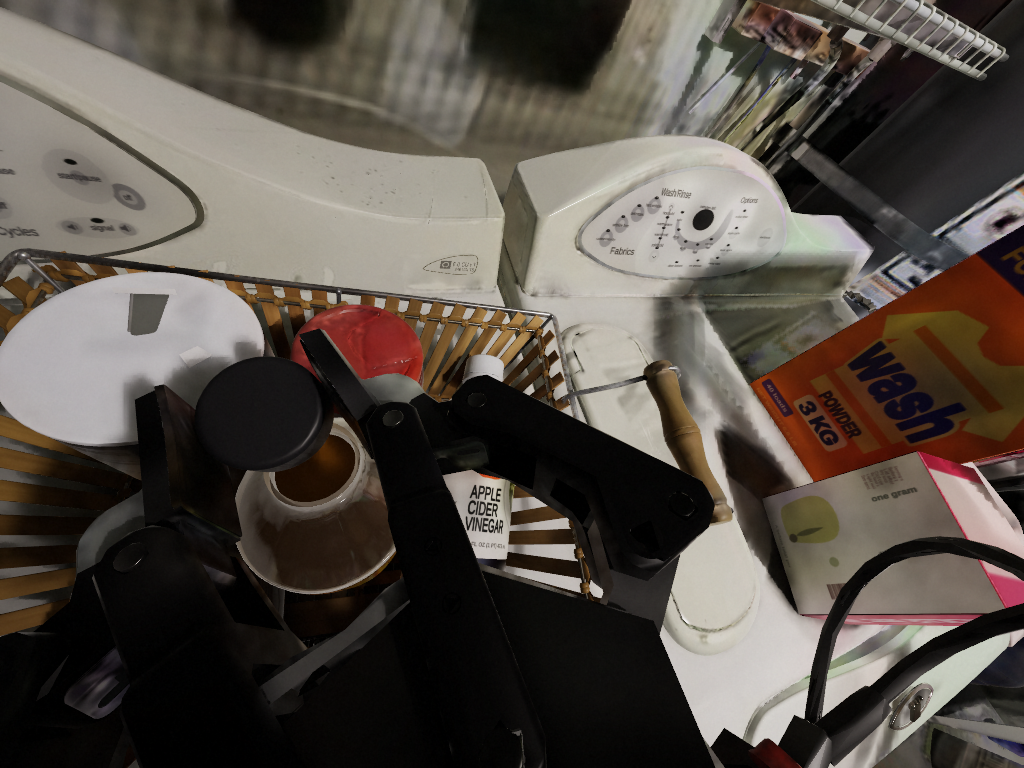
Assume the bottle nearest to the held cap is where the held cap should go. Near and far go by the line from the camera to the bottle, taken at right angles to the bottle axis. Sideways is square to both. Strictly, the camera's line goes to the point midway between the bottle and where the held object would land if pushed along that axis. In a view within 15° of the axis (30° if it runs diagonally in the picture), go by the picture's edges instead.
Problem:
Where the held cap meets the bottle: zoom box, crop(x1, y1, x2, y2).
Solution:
crop(200, 280, 490, 570)
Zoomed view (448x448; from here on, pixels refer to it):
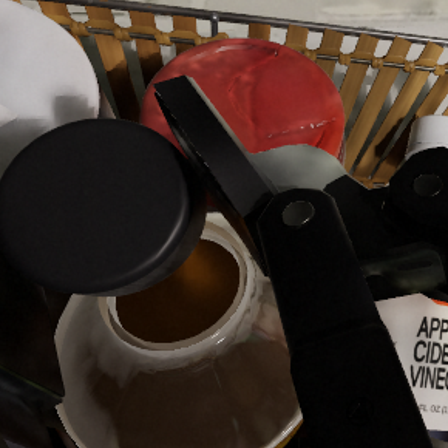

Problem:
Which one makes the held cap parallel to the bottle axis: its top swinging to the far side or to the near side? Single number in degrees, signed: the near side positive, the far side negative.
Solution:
-11.6

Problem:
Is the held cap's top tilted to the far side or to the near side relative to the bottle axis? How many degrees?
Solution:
11.6° to the near side

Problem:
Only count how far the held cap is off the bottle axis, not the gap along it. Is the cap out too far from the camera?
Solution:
Yes

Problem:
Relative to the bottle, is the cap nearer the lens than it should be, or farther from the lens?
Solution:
Farther

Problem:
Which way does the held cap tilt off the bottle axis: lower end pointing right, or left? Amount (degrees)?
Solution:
8.5° right
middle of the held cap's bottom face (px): (120, 213)
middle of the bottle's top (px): (175, 279)
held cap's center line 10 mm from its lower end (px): (103, 203)
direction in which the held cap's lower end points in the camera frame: [-0.29, 0.25, 0.92]
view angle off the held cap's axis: 17.9°
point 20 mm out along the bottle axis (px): (157, 242)
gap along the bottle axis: 7.6 mm
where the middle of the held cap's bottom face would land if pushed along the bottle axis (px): (129, 229)
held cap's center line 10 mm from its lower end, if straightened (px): (107, 189)
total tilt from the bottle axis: 14.3°
